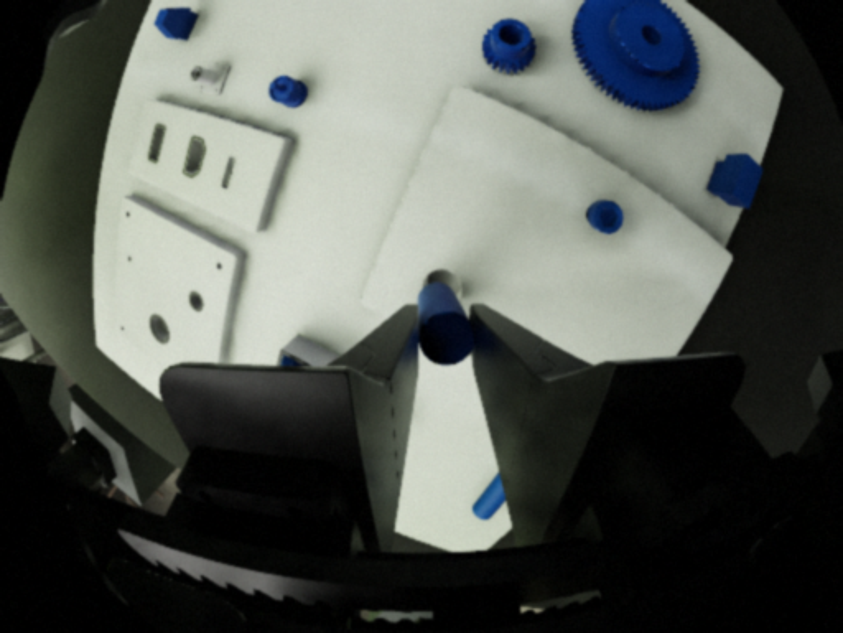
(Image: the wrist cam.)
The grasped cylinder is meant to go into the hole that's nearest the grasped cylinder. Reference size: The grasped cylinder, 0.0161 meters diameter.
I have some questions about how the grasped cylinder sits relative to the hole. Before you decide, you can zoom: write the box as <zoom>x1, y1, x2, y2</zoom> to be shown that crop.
<zoom>330, 240, 500, 410</zoom>
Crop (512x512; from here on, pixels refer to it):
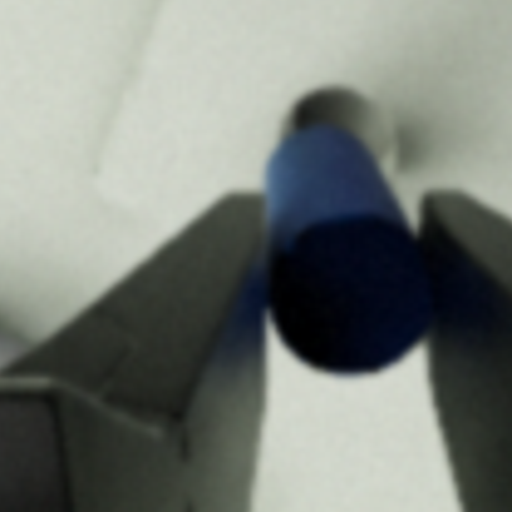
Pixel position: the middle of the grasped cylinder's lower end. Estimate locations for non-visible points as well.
[321, 182]
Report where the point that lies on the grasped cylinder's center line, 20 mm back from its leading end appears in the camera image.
[331, 219]
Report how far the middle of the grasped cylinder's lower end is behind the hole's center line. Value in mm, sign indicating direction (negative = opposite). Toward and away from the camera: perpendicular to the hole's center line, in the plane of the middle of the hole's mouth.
4
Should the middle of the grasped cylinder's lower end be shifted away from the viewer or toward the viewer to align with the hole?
toward
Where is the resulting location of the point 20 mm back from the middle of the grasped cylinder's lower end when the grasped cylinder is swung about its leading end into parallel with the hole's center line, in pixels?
[301, 234]
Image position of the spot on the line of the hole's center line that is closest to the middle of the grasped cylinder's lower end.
[331, 160]
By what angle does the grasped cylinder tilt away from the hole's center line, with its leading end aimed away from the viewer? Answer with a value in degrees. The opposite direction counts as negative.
9
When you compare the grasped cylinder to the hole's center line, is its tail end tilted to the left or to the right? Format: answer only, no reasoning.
right
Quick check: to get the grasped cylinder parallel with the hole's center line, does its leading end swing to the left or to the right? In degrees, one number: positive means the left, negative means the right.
-8
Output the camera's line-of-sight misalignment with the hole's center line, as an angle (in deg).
17
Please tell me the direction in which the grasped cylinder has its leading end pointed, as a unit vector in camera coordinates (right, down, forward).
[-0.02, -0.26, 0.97]
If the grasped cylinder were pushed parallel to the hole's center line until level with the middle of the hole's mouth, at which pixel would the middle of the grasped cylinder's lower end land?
[327, 166]
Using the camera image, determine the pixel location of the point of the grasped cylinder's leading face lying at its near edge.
[340, 127]
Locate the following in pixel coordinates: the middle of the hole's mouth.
[337, 144]
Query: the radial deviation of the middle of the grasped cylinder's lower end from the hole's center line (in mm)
4
